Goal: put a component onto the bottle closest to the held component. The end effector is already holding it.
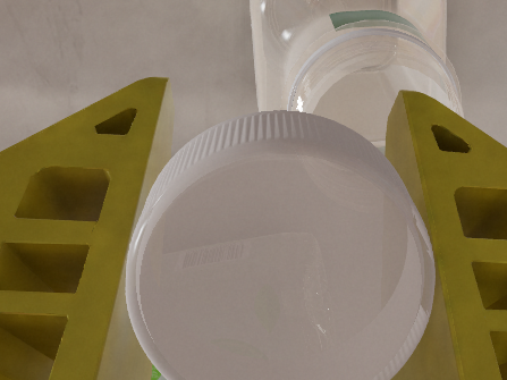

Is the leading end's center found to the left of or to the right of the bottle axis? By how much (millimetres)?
Left, 21.5 mm

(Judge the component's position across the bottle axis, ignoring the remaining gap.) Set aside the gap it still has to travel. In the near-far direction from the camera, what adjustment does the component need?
Move it farther from the camera.

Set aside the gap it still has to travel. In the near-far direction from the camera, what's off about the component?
It's too near the camera.

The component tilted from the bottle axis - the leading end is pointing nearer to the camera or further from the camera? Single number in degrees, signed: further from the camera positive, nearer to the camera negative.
5

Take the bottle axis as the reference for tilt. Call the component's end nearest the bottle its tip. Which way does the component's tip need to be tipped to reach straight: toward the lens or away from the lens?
Toward the lens, by 5°.

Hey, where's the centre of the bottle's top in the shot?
(382, 138)

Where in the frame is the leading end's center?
(279, 245)

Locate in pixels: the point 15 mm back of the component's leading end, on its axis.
(281, 291)

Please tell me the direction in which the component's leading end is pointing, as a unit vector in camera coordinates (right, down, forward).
[-0.05, -0.28, 0.96]

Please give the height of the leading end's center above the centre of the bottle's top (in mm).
51.5 mm

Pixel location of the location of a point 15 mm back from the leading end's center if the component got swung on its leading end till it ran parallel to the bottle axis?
(280, 301)

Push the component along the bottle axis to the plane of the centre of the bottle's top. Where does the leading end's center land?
(276, 128)

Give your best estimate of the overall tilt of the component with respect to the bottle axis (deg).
6°
